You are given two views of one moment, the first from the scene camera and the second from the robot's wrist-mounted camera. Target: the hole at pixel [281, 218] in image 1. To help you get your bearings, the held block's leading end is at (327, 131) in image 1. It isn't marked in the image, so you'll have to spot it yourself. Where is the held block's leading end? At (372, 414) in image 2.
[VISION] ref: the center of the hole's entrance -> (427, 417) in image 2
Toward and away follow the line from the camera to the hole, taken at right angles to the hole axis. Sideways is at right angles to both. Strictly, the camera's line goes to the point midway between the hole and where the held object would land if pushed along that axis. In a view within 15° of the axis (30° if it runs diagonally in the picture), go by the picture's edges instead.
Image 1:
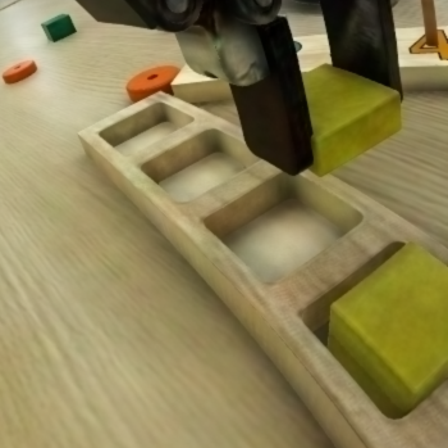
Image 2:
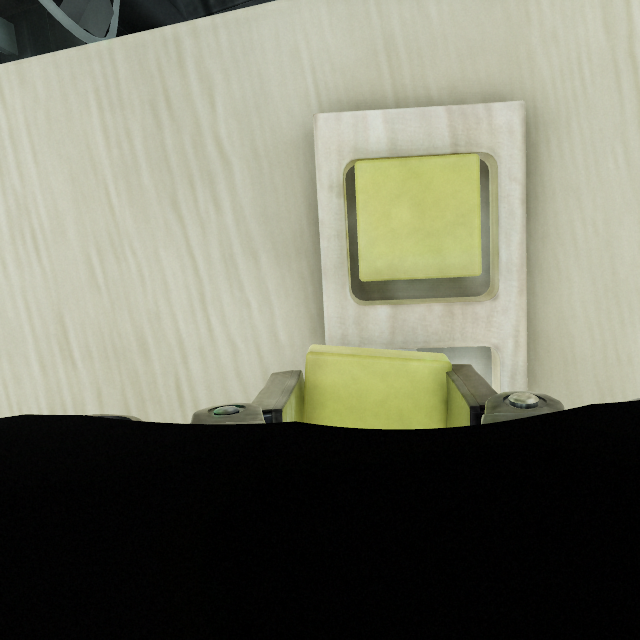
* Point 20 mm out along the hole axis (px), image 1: (273, 161)
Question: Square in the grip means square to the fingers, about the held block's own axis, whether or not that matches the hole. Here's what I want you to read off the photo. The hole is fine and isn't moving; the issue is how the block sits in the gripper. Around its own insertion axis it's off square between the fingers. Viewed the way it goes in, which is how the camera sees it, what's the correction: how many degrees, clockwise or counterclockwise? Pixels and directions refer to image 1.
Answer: 7 degrees counterclockwise
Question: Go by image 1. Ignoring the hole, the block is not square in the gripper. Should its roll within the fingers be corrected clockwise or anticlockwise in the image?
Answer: Anticlockwise
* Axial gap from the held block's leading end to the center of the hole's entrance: 25.3 mm
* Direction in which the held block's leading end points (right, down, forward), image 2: [0.06, -0.14, 0.99]
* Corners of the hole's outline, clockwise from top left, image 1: (198, 220), (289, 166), (368, 216), (268, 287)
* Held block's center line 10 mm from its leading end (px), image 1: (322, 97)
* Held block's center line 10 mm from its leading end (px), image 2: (373, 427)
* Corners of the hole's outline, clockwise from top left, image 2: (352, 350), (500, 345), (502, 484), (357, 486)
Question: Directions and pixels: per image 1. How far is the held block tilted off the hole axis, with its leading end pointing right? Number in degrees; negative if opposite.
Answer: 1
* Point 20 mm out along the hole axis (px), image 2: (435, 441)
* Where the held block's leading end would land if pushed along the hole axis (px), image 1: (333, 208)
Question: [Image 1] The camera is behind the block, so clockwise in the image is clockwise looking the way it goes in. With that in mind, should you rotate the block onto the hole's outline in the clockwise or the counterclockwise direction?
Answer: Rotate it in the counterclockwise direction.
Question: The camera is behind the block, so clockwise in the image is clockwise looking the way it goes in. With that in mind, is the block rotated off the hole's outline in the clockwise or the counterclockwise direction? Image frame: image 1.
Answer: It's rotated off in the clockwise direction.
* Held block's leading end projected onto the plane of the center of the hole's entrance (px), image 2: (372, 388)
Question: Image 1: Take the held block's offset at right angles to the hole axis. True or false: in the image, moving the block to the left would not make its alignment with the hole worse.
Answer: True
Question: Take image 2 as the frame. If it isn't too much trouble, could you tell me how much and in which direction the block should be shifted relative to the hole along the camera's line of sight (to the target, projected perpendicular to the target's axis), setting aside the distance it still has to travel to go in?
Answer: 10.7 mm away from the camera
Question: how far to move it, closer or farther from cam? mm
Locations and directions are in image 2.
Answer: farther, 10.7 mm
